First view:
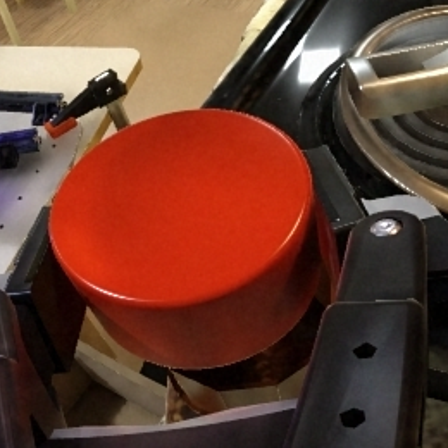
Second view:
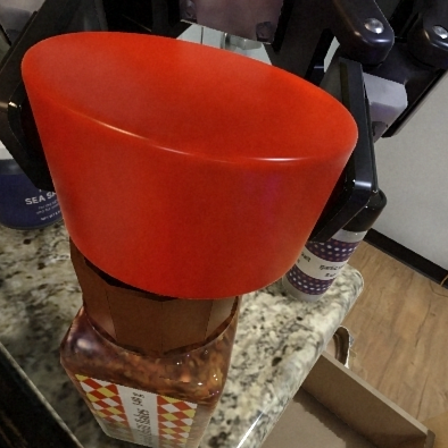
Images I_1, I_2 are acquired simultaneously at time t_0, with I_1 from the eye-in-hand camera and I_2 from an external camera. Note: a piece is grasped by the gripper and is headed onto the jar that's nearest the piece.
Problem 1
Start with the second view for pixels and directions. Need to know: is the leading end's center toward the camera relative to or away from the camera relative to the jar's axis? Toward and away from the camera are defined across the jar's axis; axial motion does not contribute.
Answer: toward
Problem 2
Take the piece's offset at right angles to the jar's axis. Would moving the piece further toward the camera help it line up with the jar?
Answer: No
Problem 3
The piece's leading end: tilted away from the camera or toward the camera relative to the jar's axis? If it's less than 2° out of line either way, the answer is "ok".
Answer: ok
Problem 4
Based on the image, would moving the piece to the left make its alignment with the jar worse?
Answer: No
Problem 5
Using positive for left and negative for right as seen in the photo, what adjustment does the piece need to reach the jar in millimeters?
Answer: +7 mm
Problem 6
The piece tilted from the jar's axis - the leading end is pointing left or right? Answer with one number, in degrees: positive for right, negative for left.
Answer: -1
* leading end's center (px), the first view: (203,269)
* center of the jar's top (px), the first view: (242,301)
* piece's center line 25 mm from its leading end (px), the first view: (178,203)
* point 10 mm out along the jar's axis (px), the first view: (237,280)
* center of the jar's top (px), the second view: (165,229)
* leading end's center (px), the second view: (192,212)
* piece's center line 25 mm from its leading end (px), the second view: (204,101)
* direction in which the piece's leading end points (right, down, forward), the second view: [-0.20, 0.66, 0.73]
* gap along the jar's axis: 11 mm
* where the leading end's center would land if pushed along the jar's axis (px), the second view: (189,244)
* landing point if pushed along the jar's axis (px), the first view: (211,292)
